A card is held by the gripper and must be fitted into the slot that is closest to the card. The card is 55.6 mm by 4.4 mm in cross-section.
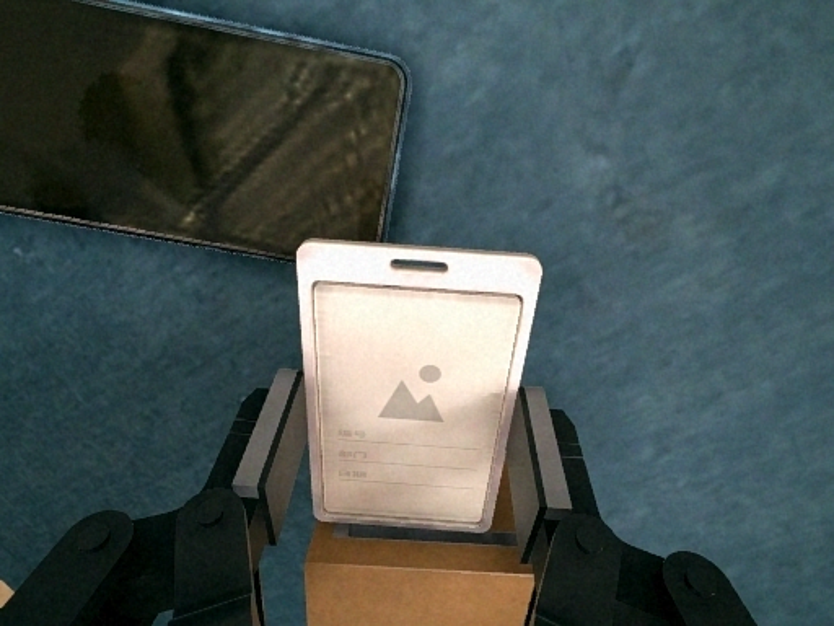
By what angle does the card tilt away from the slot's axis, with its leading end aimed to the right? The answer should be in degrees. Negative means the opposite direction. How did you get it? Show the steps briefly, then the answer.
Leading end at (402, 522)
50 mm back along its center line: (410, 399)
If it were straight, that would be at (406, 383)
The difference has a component of 5.0 px to the right
At about 3.63 px/mm, that's 5.0 / 3.63 = 1.4 mm
Its back end leans asin(1.4 / 50) = 2° that way, so its leading end points to the left
=> -2
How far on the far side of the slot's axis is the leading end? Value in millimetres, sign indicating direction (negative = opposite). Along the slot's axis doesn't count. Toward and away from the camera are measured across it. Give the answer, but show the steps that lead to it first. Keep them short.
Leading end at (402, 522), slot at (438, 535)
Gap along the axis ≈ 1.7 mm
Pushed straight in, it lands at (401, 526)
Its miss has a component of 6.7 px further from the camera
Scale that way ≈ 2.41 px/mm
Offset = 6.7 / 2.41 = 2.8 mm
=> +2.8
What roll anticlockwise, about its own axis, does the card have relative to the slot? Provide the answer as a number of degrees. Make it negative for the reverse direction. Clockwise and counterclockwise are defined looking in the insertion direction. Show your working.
Across its leading end, its midline runs from (317, 516) to (486, 528)
Matched to the slot, that would run from (317, 516) to (486, 528)
So it's rolled about 0°
=> 0
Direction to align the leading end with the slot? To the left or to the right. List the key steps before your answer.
Leading end at (402, 522), slot at (438, 535)
Gap along the axis ≈ 1.7 mm
Pushed straight in, it lands at (401, 526)
Its miss has a component of 36.8 px to the left
Scale that way ≈ 3.16 px/mm
Offset = 36.8 / 3.16 = 11.6 mm
=> Right
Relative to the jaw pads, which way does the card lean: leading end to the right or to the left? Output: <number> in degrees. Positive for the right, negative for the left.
0
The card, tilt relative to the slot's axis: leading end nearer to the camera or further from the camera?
Further
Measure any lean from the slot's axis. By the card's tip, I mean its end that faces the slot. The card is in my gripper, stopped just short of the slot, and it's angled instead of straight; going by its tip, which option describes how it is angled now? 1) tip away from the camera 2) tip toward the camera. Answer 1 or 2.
1
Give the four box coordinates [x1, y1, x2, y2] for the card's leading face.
[316, 510, 486, 534]
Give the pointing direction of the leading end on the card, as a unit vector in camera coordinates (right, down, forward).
[-0.06, 0.87, 0.50]
